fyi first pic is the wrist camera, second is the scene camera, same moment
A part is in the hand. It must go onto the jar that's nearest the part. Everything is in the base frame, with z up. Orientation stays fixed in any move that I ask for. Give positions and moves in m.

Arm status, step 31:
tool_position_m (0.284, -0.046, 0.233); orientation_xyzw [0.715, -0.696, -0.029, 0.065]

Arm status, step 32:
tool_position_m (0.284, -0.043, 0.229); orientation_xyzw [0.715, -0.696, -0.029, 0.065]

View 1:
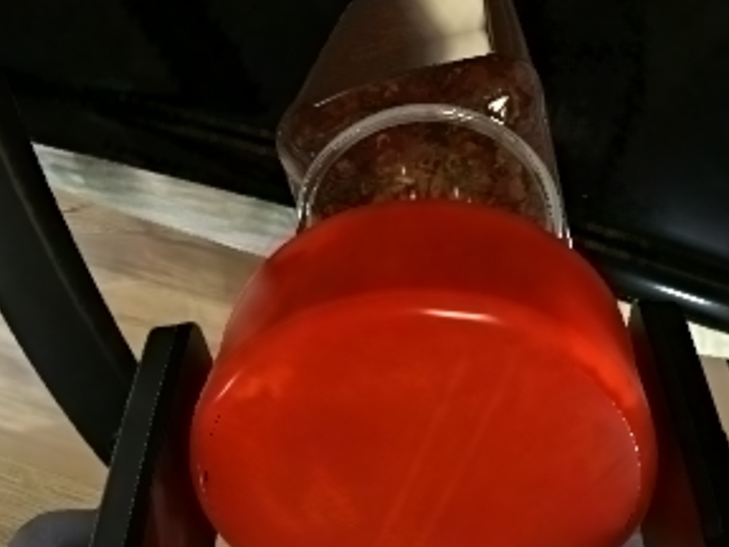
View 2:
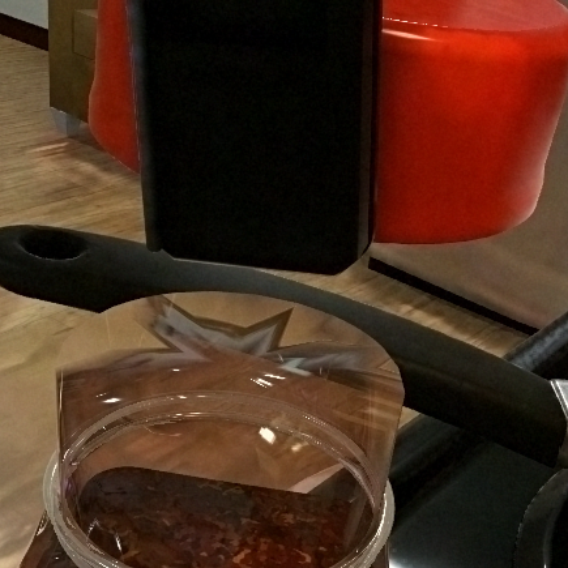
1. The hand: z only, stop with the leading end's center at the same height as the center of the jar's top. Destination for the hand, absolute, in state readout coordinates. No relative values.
(0.284, -0.043, 0.194)
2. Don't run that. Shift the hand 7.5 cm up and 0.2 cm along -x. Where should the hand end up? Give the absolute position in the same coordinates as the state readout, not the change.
(0.282, -0.043, 0.304)
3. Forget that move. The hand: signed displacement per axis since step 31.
(0.000, 0.003, -0.004)
